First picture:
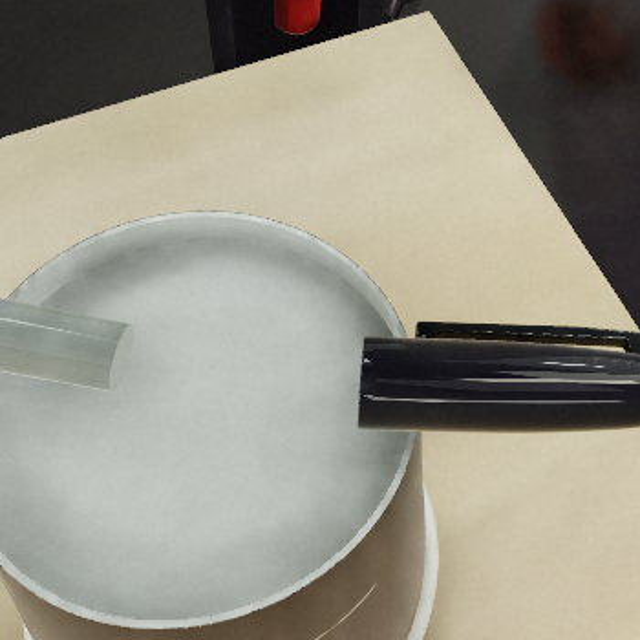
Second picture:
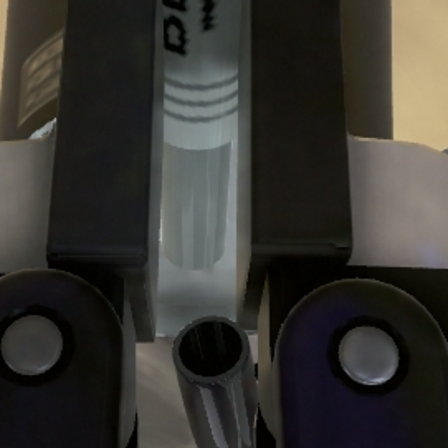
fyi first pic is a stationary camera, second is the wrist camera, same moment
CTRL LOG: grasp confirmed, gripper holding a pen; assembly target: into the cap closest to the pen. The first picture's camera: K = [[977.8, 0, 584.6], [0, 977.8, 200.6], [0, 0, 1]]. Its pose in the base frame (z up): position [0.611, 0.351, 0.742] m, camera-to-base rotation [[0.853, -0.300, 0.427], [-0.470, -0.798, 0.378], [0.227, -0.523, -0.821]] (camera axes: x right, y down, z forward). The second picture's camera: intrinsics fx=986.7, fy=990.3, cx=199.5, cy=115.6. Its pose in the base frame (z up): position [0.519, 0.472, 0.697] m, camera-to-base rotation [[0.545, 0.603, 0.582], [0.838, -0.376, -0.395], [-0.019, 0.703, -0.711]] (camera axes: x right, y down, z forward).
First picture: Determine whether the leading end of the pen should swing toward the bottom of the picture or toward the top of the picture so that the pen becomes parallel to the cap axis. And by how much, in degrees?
Up, 9°
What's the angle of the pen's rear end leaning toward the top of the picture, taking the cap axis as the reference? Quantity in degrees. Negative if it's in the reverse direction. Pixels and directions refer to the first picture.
9
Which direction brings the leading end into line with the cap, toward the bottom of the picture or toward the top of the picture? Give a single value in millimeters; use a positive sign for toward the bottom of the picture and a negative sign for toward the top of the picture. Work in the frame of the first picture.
2
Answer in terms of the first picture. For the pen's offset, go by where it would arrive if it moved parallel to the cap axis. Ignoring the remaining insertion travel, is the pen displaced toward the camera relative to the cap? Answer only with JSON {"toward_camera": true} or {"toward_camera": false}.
{"toward_camera": true}
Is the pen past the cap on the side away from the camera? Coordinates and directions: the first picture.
No
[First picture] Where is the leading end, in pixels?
(122, 357)
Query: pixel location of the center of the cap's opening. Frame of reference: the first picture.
(360, 382)
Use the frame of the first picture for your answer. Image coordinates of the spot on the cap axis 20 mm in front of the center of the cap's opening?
(208, 378)
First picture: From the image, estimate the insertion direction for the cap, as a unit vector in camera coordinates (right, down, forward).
[0.97, 0.07, 0.21]
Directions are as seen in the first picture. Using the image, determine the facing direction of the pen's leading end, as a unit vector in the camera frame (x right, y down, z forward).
[0.96, 0.22, 0.18]
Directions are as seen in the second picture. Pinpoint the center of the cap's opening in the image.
(210, 348)
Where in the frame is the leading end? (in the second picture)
(193, 242)
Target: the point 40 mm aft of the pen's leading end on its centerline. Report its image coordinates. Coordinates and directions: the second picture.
(198, 26)
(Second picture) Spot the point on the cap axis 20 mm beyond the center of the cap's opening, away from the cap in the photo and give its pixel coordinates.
(194, 272)
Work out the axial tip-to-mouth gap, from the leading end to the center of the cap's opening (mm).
31 mm
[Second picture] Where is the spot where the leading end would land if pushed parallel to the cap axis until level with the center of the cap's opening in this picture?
(218, 363)
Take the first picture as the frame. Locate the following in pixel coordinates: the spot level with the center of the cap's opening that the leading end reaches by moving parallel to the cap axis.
(361, 365)
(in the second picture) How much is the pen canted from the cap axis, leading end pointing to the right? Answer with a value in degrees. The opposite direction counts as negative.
-8
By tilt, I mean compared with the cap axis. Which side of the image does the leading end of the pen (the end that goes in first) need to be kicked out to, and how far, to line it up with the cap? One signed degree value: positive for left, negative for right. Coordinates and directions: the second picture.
-8°
